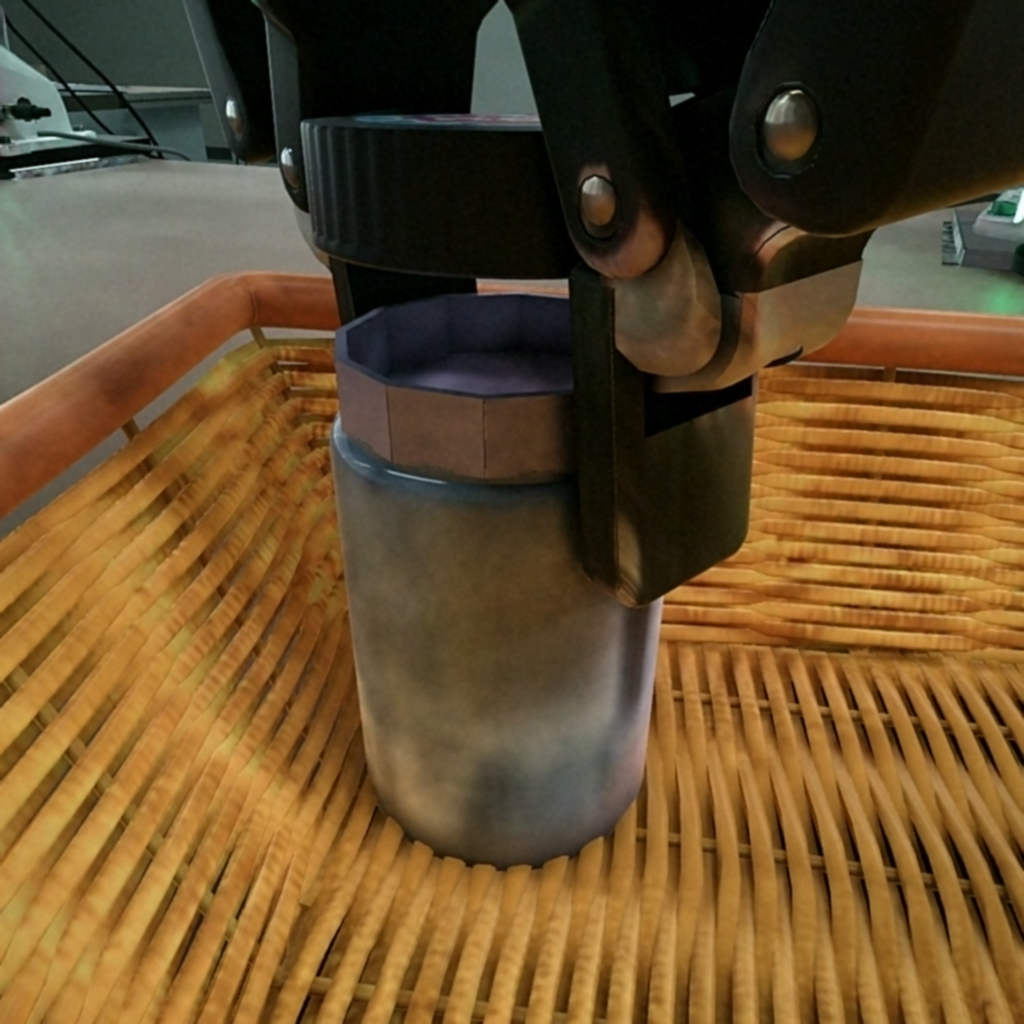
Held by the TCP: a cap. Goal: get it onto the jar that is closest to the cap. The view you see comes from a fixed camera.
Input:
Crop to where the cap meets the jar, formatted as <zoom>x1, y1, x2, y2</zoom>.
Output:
<zoom>320, 0, 930, 610</zoom>
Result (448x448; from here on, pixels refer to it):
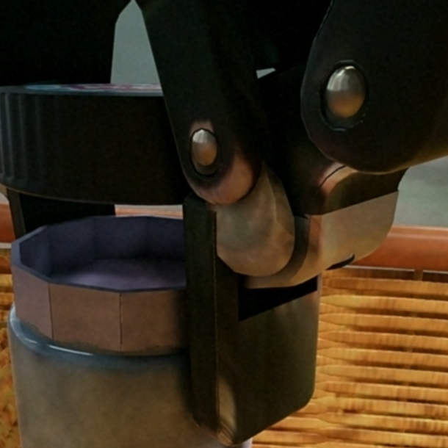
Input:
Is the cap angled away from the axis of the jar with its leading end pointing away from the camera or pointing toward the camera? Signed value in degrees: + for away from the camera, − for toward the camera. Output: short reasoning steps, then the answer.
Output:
If it were straight, the cap would be seen about 79° from end-on
It's seen about 81° from end-on
Its tail end leans 81 - 79 = 2° away from the camera, so its leading end points toward the camera
=> -2
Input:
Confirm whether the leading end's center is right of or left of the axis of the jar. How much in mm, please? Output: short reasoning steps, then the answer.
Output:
Leading end at (148, 174), jar at (135, 245)
Gap along the axis ≈ 12.2 mm
Pushed straight on, it lands at (147, 243)
Its miss has a component of 12.0 px right
Scale that way ≈ 5.51 px/mm
Offset = 12.0 / 5.51 = 2.2 mm
=> Right, 2.2 mm
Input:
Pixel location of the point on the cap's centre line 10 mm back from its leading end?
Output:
(149, 111)
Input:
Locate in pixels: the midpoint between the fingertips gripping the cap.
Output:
(154, 364)
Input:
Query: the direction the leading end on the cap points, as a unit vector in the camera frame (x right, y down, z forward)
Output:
[0.00, 0.89, 0.46]
